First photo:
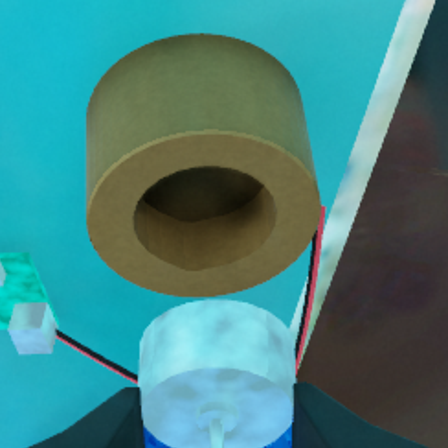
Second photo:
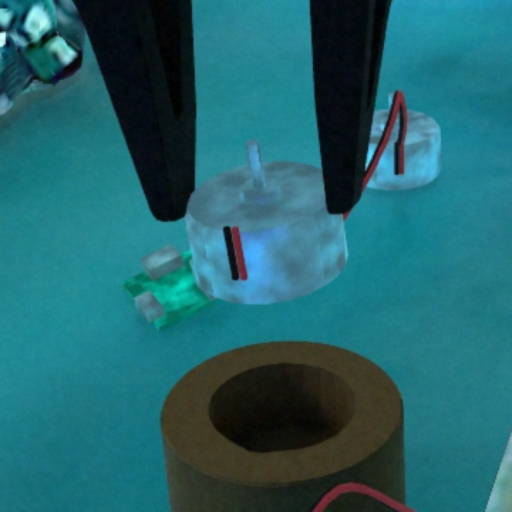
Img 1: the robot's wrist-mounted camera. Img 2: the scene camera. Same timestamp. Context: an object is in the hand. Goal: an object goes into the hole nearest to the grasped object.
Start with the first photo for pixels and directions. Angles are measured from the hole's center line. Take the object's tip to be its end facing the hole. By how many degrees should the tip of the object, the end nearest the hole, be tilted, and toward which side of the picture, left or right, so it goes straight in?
4° to the left

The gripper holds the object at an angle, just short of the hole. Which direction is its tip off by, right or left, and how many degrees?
Right, 4 degrees

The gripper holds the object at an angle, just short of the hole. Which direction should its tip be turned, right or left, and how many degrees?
Left, 4 degrees
